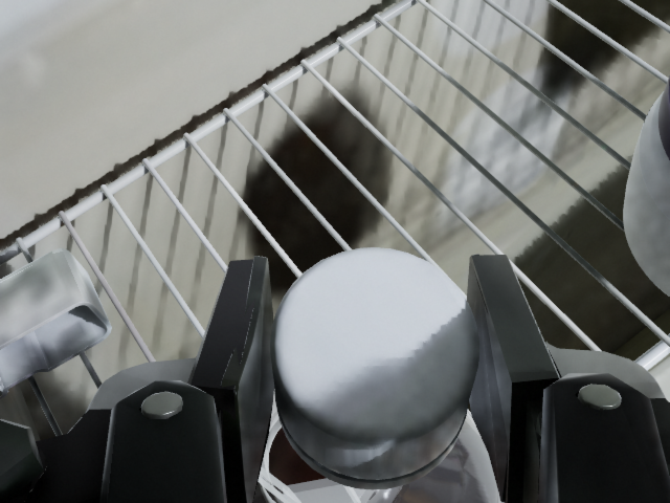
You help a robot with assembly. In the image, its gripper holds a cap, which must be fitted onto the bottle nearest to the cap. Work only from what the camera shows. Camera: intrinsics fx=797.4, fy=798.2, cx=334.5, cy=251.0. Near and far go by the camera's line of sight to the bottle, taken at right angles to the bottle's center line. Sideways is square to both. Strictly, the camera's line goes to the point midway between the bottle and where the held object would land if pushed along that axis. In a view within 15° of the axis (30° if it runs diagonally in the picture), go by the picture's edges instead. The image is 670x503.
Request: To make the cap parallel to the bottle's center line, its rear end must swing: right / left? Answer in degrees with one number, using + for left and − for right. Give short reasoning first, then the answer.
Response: Leading end at (371, 391)
20 mm back along its center line: (370, 338)
If it were straight, that would be at (353, 340)
The difference has a component of 16.2 px right
At about 7.04 px/mm, that's 16.2 / 7.04 = 2.3 mm
Its rear end leans asin(2.3 / 20) = 7° that way, so its leading end points left
So: 7
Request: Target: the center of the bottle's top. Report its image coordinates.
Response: (306, 416)
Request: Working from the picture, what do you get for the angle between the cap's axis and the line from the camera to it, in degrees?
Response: 22 degrees
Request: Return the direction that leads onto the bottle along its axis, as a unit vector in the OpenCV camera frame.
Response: [0.17, 0.51, 0.84]
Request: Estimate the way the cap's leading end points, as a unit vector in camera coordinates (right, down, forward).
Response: [0.05, 0.53, 0.85]
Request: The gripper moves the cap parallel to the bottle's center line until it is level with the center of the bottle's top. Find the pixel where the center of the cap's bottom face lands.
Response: (374, 400)
